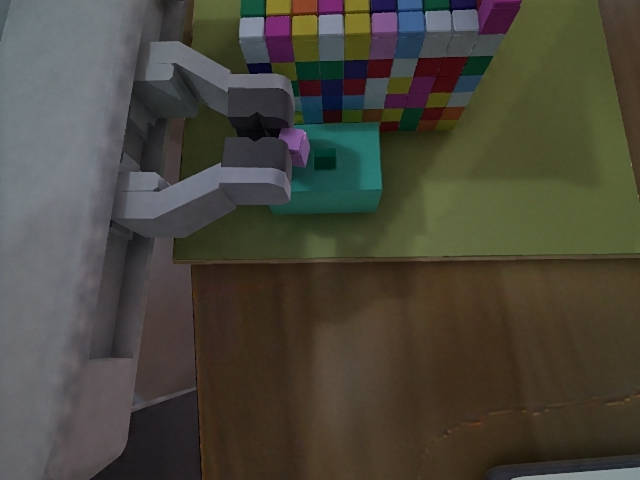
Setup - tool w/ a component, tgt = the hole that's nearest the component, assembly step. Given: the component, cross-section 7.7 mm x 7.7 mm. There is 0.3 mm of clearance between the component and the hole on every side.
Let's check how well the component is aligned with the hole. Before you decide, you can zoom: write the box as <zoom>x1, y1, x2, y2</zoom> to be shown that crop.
<zoom>260, 110, 370, 220</zoom>
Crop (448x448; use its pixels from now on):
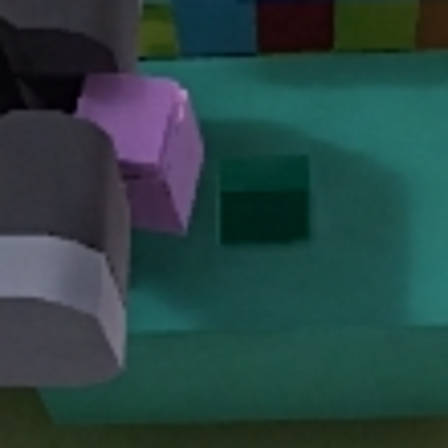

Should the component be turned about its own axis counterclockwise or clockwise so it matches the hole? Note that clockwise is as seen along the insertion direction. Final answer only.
counterclockwise

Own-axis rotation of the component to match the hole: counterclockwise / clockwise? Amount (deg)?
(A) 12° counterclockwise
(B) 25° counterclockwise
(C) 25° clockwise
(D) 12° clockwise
A

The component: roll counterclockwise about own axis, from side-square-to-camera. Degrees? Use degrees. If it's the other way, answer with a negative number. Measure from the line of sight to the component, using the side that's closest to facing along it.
-31

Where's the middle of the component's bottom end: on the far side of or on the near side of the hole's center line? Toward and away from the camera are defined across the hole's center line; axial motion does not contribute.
near side

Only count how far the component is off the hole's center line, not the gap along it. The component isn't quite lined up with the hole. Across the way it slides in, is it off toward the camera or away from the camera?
toward

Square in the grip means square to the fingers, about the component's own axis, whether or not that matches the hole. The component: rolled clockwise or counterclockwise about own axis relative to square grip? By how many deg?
9° clockwise

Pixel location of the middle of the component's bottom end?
(149, 186)

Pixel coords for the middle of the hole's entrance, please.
(262, 199)

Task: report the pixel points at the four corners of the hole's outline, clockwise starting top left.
(215, 157), (308, 155), (310, 241), (216, 244)

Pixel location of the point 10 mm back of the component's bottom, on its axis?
(126, 126)

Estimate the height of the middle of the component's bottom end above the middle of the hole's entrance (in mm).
12.8

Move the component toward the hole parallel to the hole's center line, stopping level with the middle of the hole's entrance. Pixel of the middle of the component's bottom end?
(163, 250)

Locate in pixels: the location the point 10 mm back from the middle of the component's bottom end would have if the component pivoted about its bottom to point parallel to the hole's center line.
(136, 126)
